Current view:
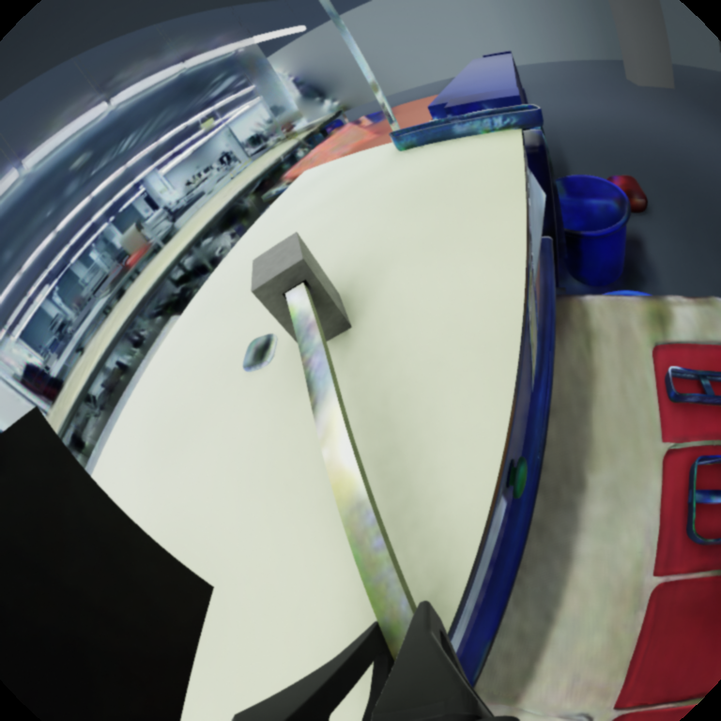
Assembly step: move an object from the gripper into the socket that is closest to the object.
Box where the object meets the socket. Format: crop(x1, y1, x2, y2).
crop(250, 240, 350, 340)
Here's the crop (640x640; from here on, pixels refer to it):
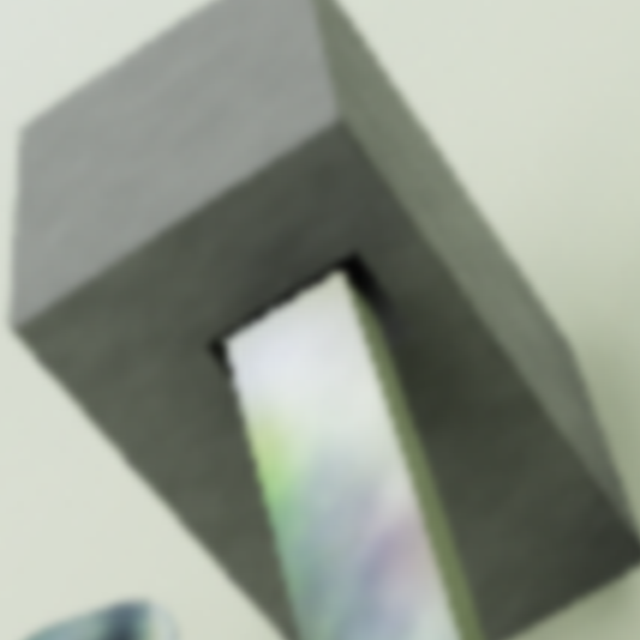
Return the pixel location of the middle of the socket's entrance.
[311, 339]
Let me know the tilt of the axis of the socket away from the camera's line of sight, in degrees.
31°
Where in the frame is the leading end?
[300, 328]
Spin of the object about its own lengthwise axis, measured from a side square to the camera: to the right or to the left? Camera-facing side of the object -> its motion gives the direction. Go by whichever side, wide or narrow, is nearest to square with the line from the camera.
Left
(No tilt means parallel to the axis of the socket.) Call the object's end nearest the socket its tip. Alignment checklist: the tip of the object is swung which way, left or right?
left
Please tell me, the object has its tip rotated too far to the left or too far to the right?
Too far to the left.
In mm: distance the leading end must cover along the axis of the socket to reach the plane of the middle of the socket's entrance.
7.3 mm
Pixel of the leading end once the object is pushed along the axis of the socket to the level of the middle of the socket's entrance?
[295, 295]
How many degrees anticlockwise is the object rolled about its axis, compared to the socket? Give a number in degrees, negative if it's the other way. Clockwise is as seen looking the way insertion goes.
-2
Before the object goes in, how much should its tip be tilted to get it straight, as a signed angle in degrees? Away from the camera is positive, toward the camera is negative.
+7°
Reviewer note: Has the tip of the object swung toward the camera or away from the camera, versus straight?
The tip has swung 7° toward the camera.
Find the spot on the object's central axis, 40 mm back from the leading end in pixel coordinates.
[374, 573]
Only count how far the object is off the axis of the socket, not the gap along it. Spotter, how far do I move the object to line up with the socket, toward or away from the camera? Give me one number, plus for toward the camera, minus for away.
-6.1 mm
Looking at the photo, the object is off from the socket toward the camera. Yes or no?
Yes
